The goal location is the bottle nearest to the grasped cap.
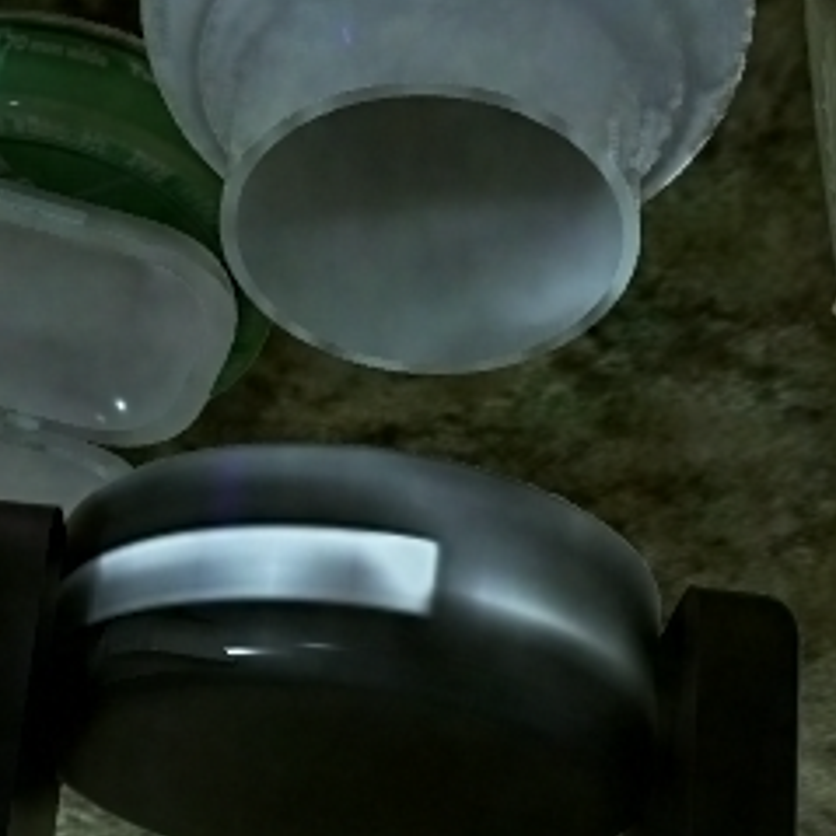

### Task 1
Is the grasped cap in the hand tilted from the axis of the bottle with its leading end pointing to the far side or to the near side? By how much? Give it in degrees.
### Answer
near side, 9°
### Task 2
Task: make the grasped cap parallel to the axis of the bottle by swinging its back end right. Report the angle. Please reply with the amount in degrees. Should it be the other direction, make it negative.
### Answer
+2
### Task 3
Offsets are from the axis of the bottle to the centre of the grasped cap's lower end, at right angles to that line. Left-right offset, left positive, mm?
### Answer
3 mm
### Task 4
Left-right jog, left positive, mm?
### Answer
-3 mm
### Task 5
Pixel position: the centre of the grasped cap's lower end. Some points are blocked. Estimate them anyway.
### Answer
(357, 584)
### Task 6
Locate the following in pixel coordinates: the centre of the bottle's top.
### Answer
(427, 240)
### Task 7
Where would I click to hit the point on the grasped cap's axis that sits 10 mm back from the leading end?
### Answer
(341, 724)
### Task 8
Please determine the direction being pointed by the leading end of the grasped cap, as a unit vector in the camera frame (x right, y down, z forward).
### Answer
[0.12, -0.88, 0.45]
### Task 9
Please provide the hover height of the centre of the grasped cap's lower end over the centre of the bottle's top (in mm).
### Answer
31 mm
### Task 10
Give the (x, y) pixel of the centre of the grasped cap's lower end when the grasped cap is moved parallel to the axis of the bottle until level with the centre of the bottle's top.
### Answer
(386, 242)
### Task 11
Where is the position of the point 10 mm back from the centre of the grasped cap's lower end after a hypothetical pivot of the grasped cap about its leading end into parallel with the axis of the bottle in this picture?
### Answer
(346, 714)
